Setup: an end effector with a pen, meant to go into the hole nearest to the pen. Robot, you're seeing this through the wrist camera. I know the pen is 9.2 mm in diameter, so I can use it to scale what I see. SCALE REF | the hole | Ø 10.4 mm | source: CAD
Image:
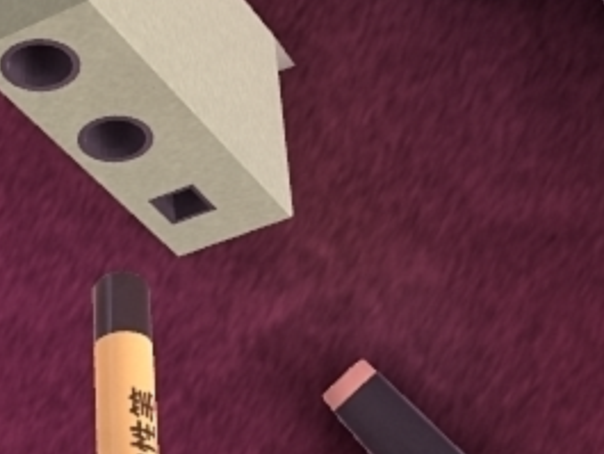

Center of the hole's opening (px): (115, 139)
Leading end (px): (120, 284)
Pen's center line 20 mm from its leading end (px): (125, 391)
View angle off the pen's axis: 56°
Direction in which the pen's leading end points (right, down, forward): [-0.02, -0.81, 0.58]
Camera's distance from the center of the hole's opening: 27.6 cm
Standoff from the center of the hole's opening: 26 mm
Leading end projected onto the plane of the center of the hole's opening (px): (116, 153)
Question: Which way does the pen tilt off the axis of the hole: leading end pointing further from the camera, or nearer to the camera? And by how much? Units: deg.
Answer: Further, 2°
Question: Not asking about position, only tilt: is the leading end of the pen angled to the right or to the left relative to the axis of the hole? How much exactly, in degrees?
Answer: 0°
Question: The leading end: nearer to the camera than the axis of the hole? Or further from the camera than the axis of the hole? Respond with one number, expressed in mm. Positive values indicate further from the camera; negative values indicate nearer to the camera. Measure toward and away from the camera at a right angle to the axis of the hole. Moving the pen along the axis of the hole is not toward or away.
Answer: +4
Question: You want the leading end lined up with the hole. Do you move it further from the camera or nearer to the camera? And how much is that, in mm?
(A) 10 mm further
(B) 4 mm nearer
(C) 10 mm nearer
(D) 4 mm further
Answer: B
